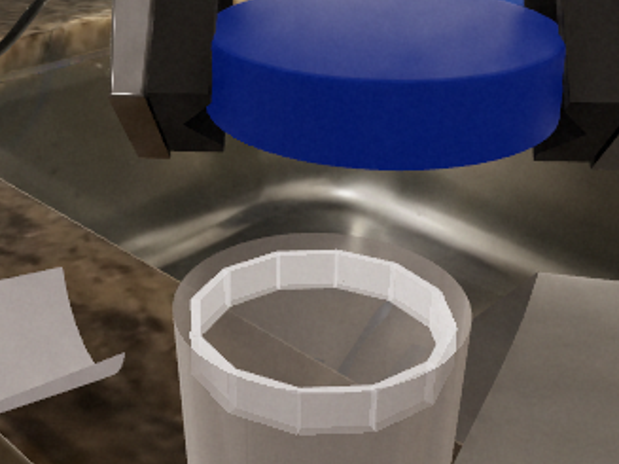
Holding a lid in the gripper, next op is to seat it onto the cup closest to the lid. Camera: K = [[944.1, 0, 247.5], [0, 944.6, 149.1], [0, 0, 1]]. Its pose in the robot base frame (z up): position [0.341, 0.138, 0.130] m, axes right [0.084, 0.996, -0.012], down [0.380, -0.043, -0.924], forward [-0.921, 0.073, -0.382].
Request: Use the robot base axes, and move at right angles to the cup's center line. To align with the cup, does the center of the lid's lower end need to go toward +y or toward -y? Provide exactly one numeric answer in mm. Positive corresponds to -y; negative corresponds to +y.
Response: +7

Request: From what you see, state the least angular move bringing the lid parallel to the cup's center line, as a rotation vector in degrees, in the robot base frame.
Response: [0, 0, 0]

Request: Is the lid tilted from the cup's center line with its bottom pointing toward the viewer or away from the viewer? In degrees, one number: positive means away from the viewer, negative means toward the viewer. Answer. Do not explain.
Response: 0

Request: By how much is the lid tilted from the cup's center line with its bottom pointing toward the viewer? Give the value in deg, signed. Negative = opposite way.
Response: 0

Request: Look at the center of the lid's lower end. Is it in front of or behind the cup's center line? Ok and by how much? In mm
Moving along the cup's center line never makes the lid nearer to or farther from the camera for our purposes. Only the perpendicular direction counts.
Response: In front, 2 mm

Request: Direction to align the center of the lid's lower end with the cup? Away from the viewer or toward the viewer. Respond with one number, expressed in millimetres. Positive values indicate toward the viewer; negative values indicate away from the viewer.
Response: -2
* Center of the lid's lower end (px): [378, 100]
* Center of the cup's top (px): [320, 312]
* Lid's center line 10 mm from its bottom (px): [382, 26]
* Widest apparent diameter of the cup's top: 265 px
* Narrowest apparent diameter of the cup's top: 143 px
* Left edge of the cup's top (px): [188, 306]
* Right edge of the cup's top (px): [455, 319]
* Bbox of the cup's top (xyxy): [189, 250, 454, 393]
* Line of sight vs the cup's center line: 58 degrees
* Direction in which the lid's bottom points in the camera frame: [0.01, 0.92, 0.39]
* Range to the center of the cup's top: 14.3 cm
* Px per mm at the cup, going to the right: 6.7
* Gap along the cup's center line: 34 mm
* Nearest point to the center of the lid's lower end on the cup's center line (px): [324, 93]
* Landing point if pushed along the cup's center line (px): [369, 322]
